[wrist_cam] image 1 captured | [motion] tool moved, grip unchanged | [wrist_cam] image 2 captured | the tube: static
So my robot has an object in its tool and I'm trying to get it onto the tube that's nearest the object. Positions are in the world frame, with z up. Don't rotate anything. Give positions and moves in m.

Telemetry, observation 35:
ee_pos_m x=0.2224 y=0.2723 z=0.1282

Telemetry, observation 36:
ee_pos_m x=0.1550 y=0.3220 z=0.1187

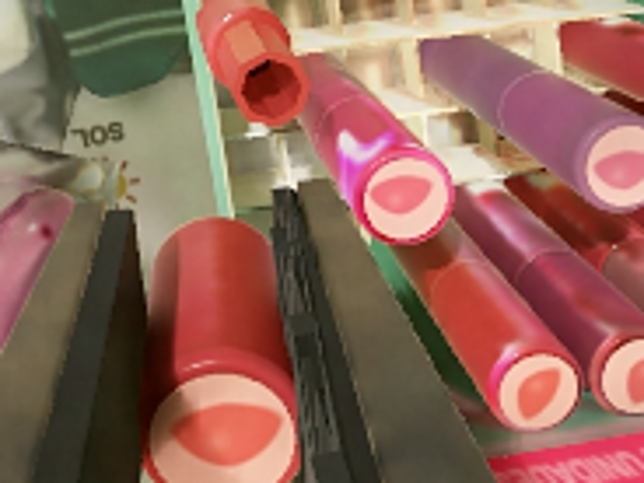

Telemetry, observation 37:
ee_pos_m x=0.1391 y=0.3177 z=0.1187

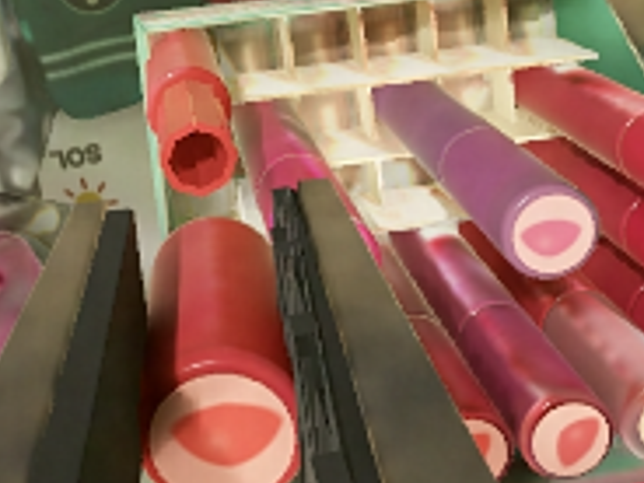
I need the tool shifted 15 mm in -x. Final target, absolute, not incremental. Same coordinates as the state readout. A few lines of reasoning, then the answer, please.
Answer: Now at x=0.1391 y=0.3177 z=0.1187
Move by x=-0.0150 y=0.0000 z=0.0000
x: 0.1391 - 0.0150 = 0.1241
y: 0.3177 + 0.0000 = 0.3177
z: 0.1187 + 0.0000 = 0.1187
So: x=0.1241 y=0.3177 z=0.1187
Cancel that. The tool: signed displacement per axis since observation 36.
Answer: x=-0.0159 y=-0.0043 z=0.0000
